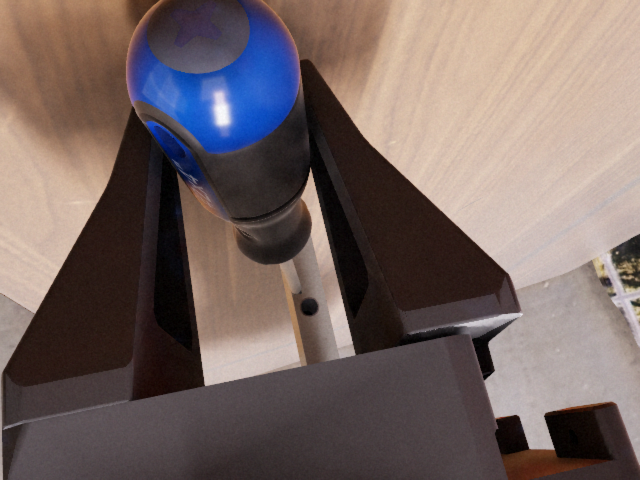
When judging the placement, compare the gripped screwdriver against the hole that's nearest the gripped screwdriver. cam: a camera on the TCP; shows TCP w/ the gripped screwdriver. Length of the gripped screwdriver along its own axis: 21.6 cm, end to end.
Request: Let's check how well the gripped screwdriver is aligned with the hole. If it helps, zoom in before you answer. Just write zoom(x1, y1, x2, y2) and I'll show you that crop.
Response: zoom(240, 240, 340, 340)
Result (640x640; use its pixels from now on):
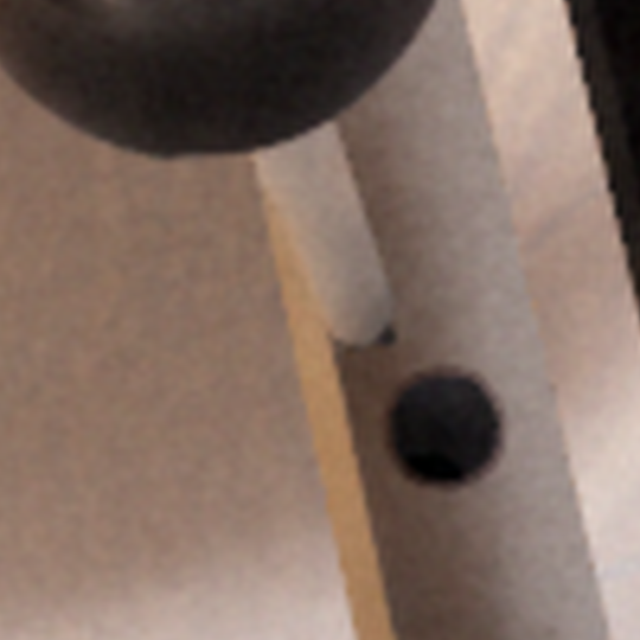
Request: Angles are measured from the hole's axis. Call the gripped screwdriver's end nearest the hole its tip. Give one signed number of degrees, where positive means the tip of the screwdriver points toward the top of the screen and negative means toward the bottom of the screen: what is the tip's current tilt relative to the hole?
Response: 1.9
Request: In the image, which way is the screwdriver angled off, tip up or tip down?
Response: Tip up
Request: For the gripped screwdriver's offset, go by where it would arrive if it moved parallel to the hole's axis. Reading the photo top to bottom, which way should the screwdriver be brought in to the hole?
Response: Toward the bottom
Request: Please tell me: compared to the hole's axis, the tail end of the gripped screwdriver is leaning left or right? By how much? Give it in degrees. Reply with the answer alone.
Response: 7.0° left
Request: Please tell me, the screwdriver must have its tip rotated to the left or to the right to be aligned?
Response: To the left.
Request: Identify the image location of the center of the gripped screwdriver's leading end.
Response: (367, 335)
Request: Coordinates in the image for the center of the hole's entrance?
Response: (445, 427)
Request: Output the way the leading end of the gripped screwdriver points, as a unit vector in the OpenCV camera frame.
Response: [0.04, 0.30, 0.95]
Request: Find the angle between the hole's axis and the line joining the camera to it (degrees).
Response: 13.2
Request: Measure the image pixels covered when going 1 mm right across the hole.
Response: 11.6
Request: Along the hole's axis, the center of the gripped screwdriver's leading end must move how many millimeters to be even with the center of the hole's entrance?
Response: Unclear when looking along the axis: roughly 0 to 30 mm. A side view would settle it.
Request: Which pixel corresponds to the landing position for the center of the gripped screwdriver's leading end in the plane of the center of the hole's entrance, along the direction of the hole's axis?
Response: (362, 363)
